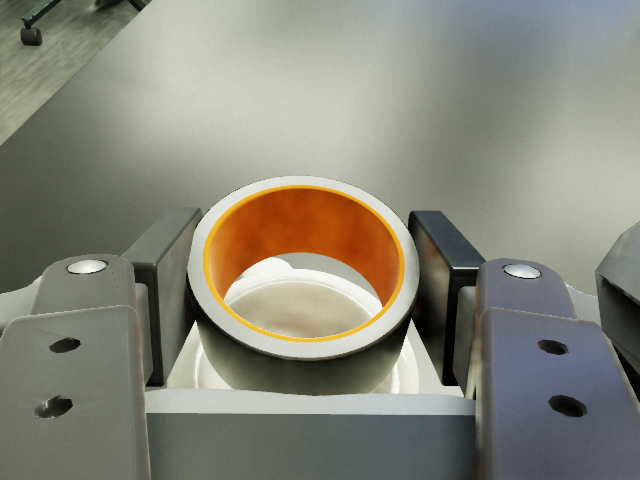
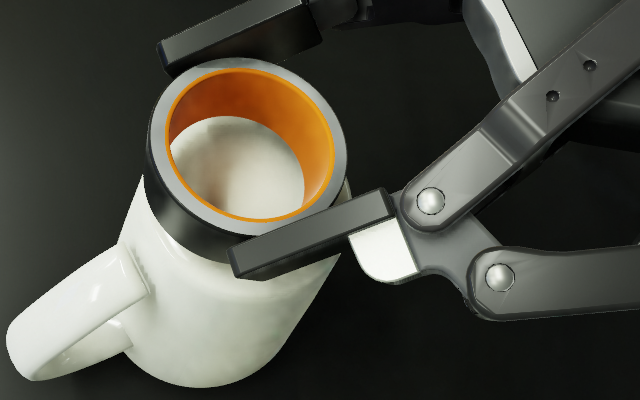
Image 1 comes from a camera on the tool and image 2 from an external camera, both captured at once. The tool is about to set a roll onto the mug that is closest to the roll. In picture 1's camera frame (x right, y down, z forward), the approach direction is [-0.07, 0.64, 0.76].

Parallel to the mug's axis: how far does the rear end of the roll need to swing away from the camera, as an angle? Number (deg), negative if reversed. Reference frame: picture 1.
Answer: 0
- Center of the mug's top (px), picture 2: (254, 191)
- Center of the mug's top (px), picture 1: (295, 363)
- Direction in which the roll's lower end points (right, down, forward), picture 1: [-0.08, 0.65, 0.76]
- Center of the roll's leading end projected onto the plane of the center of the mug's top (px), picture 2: (229, 193)
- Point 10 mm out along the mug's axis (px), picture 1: (297, 342)
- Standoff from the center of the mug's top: 0.0092 m
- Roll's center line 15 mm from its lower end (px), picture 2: (246, 153)
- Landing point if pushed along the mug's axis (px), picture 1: (301, 337)

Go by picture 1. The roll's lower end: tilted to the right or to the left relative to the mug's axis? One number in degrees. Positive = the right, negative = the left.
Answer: 0
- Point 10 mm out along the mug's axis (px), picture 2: (262, 176)

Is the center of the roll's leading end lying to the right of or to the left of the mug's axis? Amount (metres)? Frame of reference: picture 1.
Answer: Right, 0.0007 m

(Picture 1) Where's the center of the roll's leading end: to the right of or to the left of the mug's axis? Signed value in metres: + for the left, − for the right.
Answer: -0.0007
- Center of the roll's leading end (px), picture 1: (302, 316)
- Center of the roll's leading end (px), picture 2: (235, 179)

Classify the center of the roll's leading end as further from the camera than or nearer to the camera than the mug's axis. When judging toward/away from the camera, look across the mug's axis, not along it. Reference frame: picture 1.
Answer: Further

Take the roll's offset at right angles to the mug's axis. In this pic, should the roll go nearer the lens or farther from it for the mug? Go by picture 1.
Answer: Nearer
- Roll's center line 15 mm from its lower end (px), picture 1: (306, 278)
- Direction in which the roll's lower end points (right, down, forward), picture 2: [-0.30, 0.39, 0.87]

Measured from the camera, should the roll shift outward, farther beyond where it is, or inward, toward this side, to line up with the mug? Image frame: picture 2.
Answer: Outward

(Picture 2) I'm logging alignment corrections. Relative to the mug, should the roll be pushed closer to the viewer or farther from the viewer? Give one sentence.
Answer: It should be pushed farther from the viewer.
